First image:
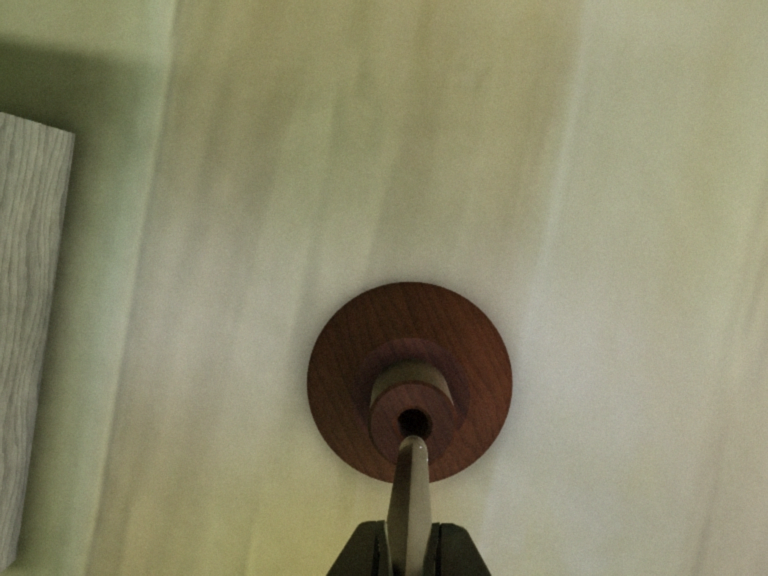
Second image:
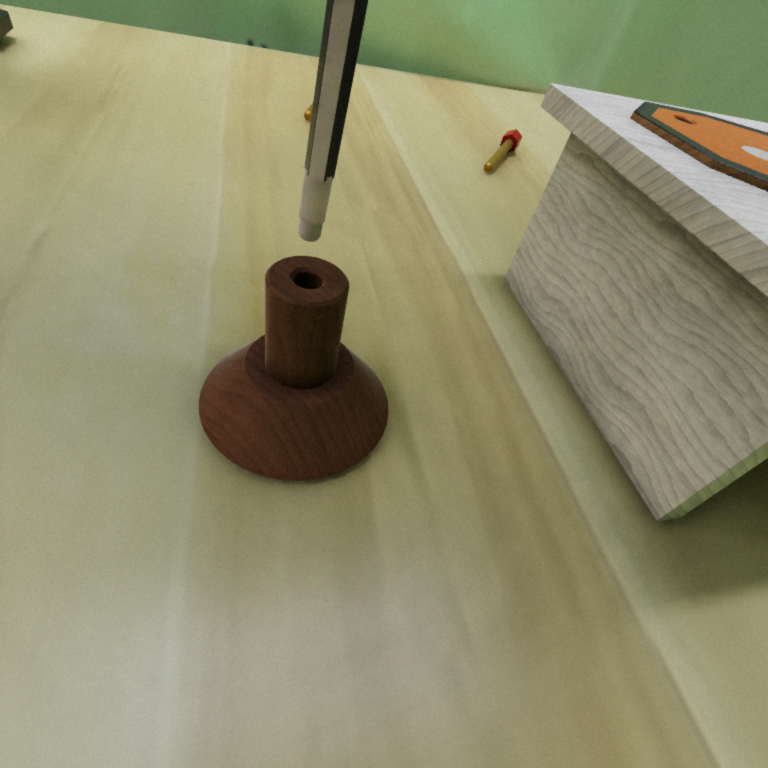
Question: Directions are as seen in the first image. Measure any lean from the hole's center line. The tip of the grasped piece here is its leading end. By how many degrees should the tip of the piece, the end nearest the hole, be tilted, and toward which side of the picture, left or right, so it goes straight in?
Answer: 2° to the left

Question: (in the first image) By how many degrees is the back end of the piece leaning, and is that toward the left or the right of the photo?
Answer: 2°, toward the left.

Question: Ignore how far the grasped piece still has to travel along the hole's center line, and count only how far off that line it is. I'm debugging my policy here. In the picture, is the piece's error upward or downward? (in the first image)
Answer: Downward

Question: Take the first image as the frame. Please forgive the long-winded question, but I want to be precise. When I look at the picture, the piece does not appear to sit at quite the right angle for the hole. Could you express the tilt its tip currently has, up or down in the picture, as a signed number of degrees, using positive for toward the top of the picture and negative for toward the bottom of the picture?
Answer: -8°
